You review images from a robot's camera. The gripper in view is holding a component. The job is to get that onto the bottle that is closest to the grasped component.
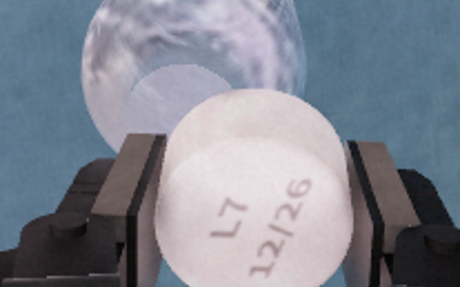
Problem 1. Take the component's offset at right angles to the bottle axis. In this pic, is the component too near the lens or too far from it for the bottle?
Too near
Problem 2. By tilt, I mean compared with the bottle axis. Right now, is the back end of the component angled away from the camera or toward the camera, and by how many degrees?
Away from the camera, 8 degrees
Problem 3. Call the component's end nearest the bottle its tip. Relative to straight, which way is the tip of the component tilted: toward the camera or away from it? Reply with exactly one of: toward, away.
toward
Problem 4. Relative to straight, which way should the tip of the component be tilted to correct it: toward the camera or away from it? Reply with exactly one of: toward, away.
away
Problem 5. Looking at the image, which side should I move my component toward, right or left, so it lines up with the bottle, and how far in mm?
Left, 14.2 mm
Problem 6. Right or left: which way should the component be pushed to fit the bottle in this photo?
It should be pushed to the left.
